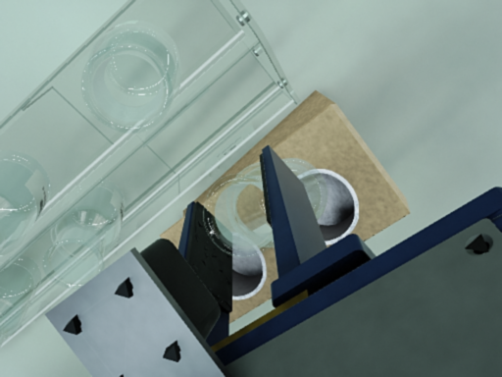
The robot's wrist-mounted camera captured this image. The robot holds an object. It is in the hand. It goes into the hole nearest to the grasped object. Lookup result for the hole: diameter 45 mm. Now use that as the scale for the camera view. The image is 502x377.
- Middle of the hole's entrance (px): [319, 207]
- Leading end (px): [292, 193]
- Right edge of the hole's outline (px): [355, 210]
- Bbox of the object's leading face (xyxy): [259, 158, 328, 228]
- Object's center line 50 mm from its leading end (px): [268, 203]
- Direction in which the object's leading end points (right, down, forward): [0.34, -0.09, 0.94]
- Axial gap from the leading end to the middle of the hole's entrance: 0.0153 m
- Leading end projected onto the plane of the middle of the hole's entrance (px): [297, 189]

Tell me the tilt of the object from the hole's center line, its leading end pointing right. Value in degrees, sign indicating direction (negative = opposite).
3.6

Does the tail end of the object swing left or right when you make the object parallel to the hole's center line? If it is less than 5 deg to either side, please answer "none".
none

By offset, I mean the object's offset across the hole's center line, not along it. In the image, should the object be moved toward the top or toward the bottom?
Bottom

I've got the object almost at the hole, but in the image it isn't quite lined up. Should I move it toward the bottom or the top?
bottom

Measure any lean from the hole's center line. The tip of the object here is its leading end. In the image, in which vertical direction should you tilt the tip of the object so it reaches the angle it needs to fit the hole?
Up

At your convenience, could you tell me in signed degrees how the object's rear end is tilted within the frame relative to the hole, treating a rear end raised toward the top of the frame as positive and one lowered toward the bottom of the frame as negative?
+6.1°
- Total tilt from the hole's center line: 7.1 deg
